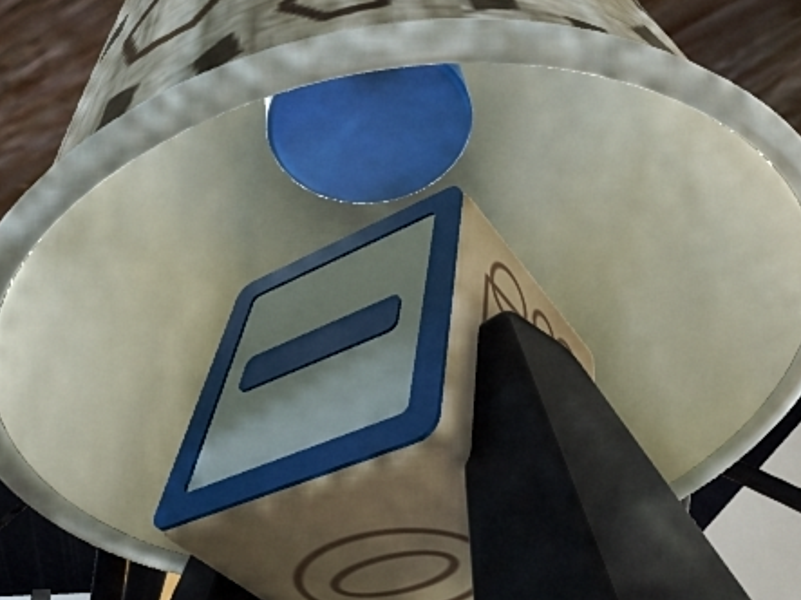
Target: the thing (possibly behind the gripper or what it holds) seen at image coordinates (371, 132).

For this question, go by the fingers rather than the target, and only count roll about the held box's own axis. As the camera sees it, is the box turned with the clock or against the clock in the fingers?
with

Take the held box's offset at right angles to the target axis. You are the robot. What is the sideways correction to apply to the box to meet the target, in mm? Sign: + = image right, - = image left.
-2.5 mm

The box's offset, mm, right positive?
2.5 mm

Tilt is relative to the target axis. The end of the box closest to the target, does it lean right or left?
It leans right.

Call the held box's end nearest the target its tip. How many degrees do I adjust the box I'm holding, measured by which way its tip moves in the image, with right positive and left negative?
-10°

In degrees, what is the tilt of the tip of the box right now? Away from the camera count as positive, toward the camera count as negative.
+4°

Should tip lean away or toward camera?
toward
